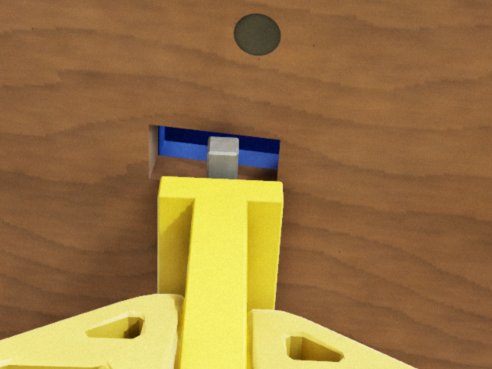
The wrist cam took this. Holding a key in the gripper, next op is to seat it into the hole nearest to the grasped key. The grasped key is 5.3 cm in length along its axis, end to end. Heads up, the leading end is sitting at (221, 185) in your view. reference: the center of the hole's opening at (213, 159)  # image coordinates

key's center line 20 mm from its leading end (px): (216, 288)
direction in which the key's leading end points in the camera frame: [0.03, -0.49, 0.87]
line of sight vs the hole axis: 36°
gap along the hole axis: 3.6 mm
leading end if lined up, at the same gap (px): (208, 174)

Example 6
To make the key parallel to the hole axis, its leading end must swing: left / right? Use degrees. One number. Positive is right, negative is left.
7

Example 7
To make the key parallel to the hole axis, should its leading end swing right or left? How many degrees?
7° right

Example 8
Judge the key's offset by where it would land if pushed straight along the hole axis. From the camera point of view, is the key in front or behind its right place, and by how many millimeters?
Behind, 1.2 mm

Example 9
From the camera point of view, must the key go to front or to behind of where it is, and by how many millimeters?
To front, 1.2 mm

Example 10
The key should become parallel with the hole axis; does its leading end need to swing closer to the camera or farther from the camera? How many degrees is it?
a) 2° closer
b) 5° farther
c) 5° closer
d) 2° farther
a
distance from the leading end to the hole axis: 2.4 mm
